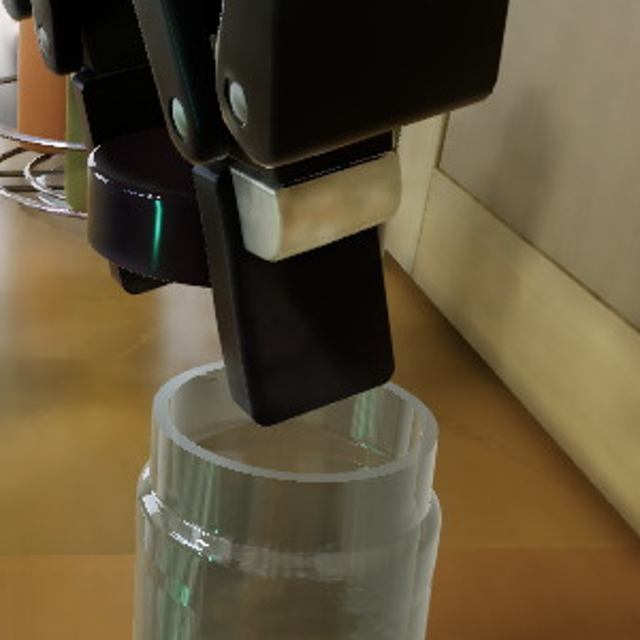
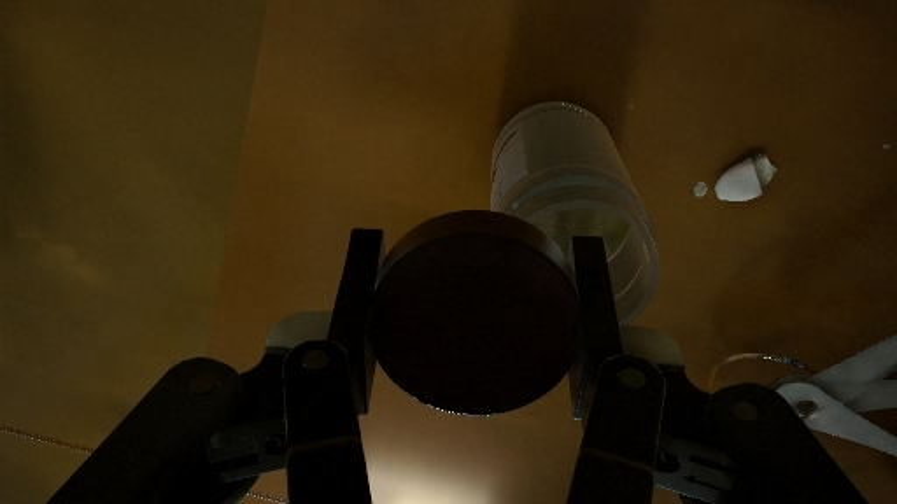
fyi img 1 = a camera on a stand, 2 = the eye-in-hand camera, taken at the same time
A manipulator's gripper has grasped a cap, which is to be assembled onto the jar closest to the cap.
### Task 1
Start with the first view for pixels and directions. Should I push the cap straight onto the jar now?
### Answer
Not yet. Move the cap 10 mm right and 22 mm toward the camera. Then slide it straight on.
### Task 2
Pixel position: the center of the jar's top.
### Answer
(293, 413)
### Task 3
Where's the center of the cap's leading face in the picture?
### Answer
(233, 237)
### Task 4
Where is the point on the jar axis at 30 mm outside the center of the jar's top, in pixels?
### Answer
(310, 201)
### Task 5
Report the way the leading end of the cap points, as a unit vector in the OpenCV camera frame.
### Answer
[-0.02, 0.94, 0.33]
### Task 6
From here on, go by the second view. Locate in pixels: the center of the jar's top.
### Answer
(577, 274)
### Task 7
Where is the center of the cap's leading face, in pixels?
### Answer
(475, 301)
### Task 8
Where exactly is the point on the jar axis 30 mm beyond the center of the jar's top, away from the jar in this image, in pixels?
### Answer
(593, 342)
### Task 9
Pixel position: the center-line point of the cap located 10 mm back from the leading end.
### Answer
(475, 326)
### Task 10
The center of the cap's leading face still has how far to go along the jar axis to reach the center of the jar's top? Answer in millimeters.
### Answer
18 mm
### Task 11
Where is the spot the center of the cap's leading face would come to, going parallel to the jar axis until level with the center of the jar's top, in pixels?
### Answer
(477, 265)
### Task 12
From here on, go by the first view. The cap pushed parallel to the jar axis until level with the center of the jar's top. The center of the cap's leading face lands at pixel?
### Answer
(227, 346)
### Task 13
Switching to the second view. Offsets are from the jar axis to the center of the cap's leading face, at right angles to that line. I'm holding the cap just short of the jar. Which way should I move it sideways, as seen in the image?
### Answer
Right.
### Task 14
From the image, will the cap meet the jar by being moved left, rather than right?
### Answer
No
